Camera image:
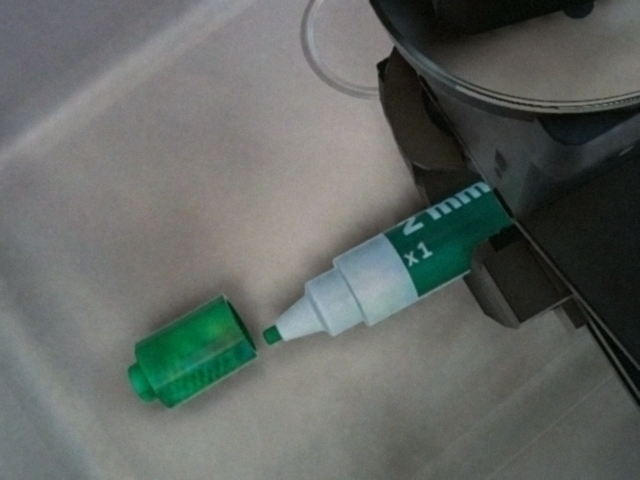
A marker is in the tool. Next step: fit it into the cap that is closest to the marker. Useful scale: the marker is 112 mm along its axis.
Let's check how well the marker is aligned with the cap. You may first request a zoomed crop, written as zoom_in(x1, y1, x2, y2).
zoom_in(180, 220, 400, 440)
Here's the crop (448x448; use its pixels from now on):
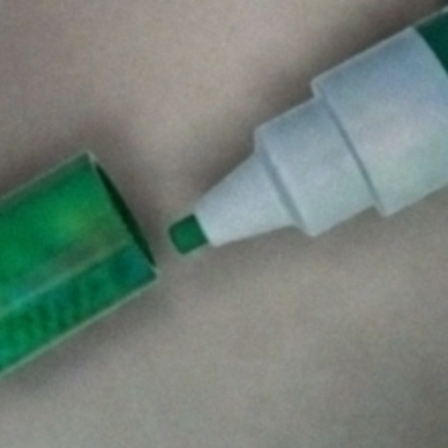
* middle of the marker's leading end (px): [173, 242]
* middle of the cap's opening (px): [125, 214]
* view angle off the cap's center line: 85°
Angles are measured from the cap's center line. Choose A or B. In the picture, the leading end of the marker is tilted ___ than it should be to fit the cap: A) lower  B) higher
B
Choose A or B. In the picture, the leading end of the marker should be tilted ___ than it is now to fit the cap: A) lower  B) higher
A
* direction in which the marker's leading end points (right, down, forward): [-0.88, 0.47, -0.06]
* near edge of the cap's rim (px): [120, 216]
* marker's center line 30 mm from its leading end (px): [410, 114]
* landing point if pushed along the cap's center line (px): [146, 258]
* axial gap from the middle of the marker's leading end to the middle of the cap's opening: 3.4 mm
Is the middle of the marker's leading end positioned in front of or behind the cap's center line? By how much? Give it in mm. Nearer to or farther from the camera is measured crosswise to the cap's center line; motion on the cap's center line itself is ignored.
Hard to tell from this view: probably between 12.0 mm in front and 1.0 mm in front. I'd look again from closer, or from another side.
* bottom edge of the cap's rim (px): [156, 268]
